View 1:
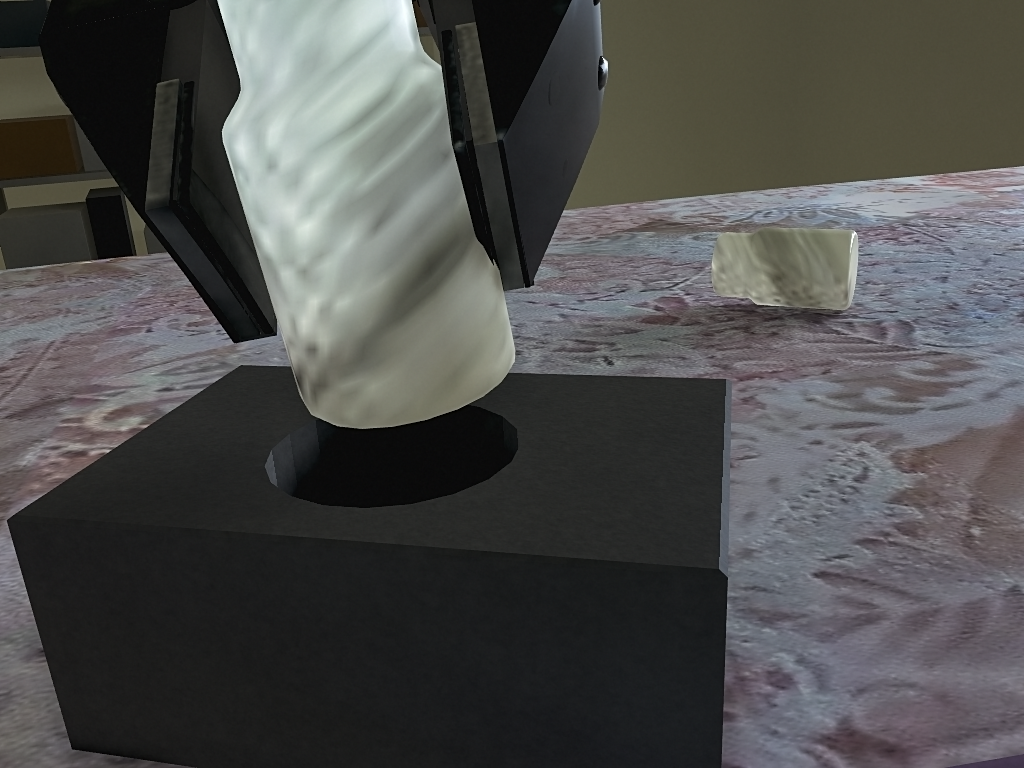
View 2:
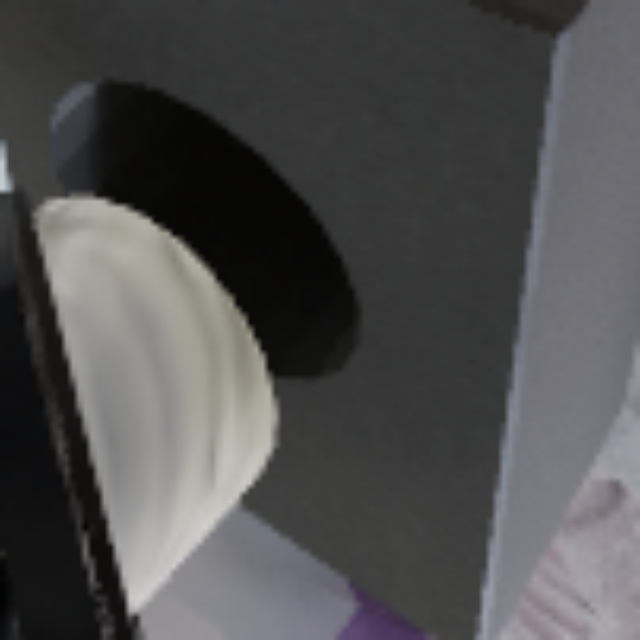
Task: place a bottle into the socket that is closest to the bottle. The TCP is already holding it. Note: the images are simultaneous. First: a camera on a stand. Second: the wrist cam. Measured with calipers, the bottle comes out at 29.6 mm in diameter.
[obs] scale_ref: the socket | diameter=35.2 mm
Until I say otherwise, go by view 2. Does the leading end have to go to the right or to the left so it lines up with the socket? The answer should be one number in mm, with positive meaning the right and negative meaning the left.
-2.8

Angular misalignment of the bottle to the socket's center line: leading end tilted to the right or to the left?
Right

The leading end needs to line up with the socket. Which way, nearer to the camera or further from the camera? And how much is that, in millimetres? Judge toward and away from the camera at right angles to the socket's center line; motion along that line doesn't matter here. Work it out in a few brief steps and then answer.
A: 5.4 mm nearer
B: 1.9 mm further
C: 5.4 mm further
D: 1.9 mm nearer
View 2: leading end at (156, 327), socket at (194, 233)
View 1: leading end at (413, 386), socket at (394, 447)
Let g be the gap along the axis, d the offset away from view 2's camera, and s the offset to the right in view 2
s ≈ 2.8 mm
In view 2 it looks 8.5 mm out along the axis: 0.88 g + 0.48 d - 0.01 s = 8.5
In view 1 it looks 8.0 mm out along the axis: 0.91 g - 0.31 d + 0.26 s = 8.0
Solving: g = 8.6 mm, d = 1.9 mm
Answer: D

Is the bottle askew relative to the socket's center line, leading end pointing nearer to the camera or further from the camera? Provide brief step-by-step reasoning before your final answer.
If it were straight, the bottle would be seen about 65° from end-on
It's seen about 60° from end-on
Its rear end leans 65 - 60 = 5° nearer to the camera, so its leading end points further from the camera
Answer: Further
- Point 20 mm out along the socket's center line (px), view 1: (379, 310)
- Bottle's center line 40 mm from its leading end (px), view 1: (338, 88)
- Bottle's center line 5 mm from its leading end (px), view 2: (120, 360)
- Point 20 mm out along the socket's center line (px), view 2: (59, 390)
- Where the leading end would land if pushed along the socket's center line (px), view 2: (210, 262)
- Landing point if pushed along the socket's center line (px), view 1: (418, 443)
